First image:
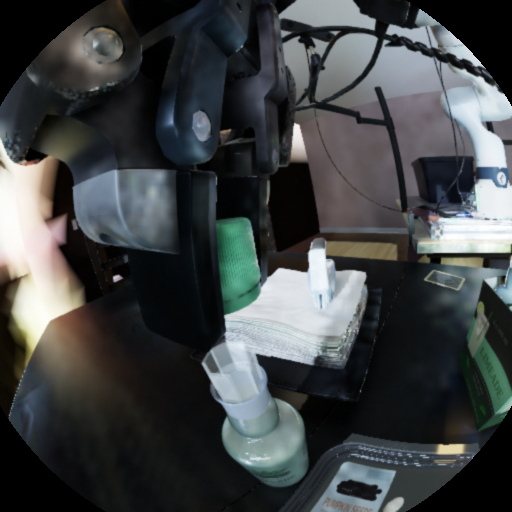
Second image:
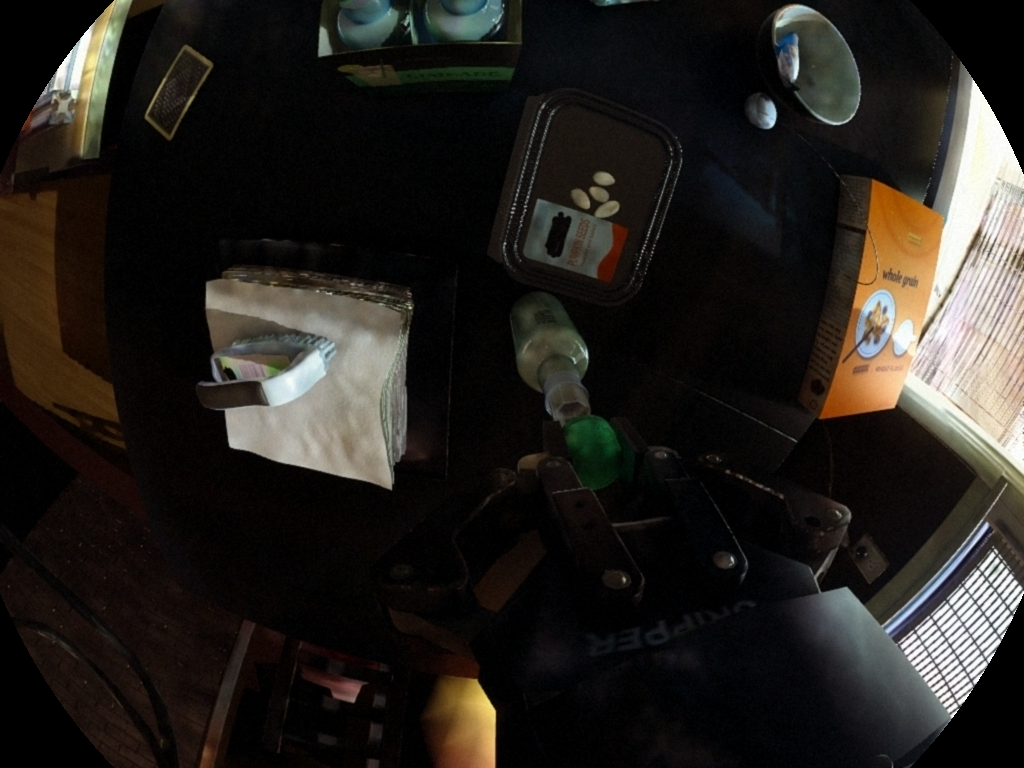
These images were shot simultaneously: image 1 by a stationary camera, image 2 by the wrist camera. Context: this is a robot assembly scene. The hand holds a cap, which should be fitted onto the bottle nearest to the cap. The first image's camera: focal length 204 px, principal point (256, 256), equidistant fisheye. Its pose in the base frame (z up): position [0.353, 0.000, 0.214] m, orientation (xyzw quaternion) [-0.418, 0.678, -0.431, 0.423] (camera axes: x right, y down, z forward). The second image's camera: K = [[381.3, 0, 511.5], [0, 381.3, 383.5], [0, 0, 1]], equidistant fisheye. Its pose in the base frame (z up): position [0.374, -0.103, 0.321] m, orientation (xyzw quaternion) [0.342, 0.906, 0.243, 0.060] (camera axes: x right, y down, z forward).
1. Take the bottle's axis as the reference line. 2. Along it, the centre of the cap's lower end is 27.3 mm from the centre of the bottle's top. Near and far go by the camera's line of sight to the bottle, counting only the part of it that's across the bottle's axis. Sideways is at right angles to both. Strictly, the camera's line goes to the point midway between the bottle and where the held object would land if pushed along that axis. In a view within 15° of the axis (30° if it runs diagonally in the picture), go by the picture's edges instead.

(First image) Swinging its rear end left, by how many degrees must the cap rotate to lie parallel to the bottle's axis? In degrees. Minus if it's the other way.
+3
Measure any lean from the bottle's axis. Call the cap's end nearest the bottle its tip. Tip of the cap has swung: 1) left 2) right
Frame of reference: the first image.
1
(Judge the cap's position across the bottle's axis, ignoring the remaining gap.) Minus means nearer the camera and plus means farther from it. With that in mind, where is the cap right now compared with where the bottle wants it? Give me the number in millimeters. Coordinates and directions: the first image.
-4.2 mm
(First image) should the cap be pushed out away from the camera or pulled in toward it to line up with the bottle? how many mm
pushed out away from the camera, 4.2 mm
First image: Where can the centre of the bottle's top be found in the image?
(227, 357)
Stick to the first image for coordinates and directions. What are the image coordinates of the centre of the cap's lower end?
(219, 295)
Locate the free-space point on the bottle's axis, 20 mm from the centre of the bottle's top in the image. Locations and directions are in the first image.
(210, 314)
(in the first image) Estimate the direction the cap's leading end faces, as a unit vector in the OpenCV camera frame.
[0.16, 0.95, 0.26]
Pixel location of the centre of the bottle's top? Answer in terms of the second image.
(572, 416)
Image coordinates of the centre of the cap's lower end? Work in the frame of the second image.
(585, 438)
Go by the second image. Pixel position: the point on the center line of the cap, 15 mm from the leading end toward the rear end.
(591, 459)
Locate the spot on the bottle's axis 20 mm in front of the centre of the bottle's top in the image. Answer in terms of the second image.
(580, 440)
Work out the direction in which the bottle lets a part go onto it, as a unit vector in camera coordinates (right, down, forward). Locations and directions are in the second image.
[-0.06, -0.48, 0.87]
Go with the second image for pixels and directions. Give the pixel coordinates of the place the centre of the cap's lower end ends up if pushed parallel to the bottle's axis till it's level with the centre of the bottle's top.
(573, 406)
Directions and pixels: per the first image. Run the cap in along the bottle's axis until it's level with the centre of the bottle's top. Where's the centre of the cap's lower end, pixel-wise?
(242, 360)
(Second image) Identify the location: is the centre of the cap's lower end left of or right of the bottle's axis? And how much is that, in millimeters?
2.2 mm right
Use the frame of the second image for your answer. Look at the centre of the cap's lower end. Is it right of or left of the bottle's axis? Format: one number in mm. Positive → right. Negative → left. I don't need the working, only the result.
+2.2
